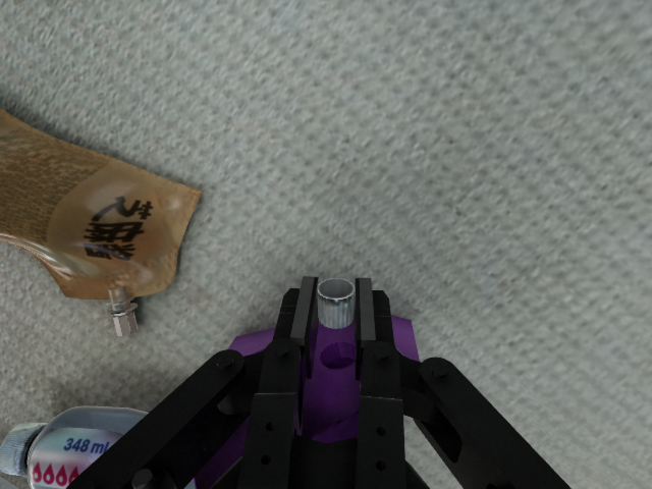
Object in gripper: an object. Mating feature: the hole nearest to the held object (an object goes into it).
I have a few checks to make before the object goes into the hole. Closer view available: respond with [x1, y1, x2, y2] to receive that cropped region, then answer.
[250, 250, 390, 390]
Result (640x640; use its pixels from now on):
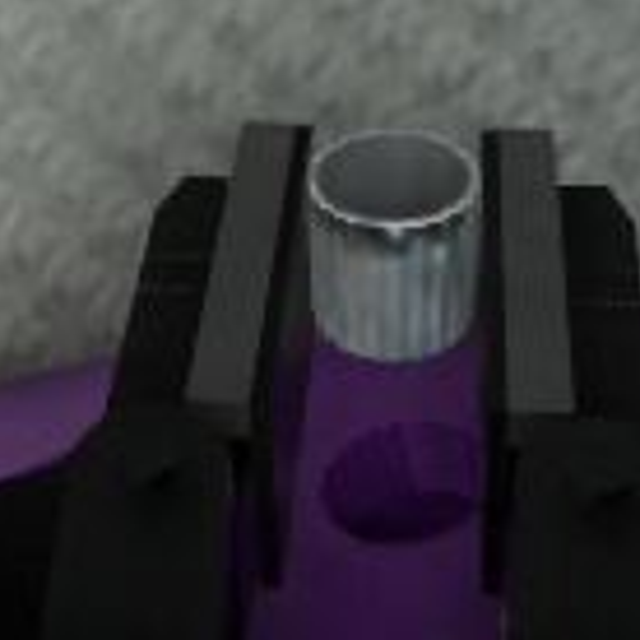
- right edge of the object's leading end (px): (474,307)
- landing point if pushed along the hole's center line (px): (422,444)
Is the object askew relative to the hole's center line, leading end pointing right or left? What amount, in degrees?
10° left
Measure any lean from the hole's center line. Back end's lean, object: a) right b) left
a
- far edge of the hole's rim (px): (393,422)
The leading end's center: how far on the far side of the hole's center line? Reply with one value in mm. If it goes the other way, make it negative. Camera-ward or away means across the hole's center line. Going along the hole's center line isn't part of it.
4.3
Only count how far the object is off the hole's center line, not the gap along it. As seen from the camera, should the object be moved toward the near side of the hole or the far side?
near
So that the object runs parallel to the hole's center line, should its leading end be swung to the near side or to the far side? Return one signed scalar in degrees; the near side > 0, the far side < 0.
2
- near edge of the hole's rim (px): (419,541)
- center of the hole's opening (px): (406,479)
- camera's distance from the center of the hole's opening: 18.6 cm
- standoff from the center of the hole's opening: 16.1 mm
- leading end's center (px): (393,314)
